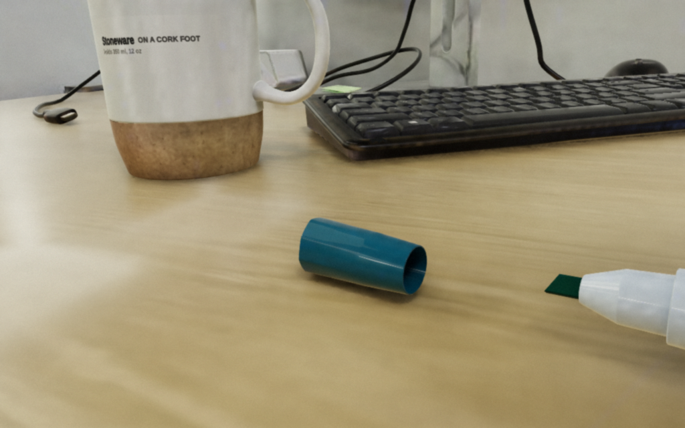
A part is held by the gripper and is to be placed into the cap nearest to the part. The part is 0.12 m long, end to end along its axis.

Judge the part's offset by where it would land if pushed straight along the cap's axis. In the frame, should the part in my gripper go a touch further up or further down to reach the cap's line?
down
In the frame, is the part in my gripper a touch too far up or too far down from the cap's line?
up
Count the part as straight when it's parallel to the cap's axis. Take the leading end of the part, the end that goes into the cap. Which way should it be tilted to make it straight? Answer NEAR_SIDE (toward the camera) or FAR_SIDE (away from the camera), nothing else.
NEAR_SIDE
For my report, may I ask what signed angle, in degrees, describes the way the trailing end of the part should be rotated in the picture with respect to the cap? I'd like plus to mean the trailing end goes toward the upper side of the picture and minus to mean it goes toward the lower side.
-2°
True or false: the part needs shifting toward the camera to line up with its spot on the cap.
False
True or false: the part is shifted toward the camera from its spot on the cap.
True
